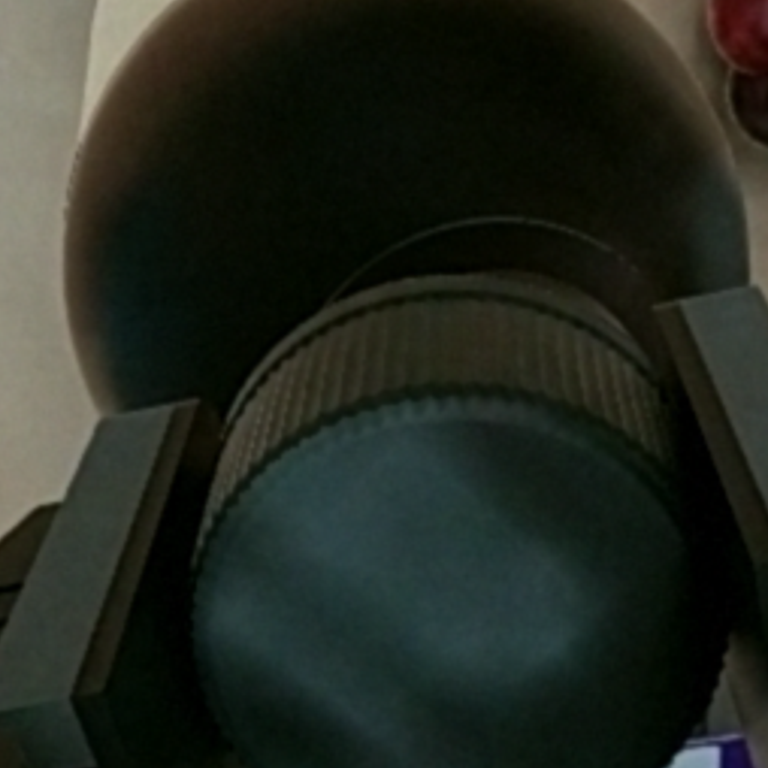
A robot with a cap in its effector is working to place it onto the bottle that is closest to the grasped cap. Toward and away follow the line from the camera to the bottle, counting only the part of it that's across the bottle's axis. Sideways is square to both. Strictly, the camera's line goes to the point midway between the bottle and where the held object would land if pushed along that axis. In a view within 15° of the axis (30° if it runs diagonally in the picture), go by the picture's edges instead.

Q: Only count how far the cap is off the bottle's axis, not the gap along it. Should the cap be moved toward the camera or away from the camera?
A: away from the camera
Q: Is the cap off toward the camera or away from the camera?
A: toward the camera
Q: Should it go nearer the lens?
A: No
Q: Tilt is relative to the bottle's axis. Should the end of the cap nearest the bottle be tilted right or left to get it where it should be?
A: left
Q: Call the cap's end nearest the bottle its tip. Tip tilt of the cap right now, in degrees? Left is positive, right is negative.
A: -10°
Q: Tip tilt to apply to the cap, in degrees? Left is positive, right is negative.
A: +10°
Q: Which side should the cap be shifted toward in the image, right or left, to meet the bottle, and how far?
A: Right, 4.7 mm
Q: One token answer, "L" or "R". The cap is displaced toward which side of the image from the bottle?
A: L
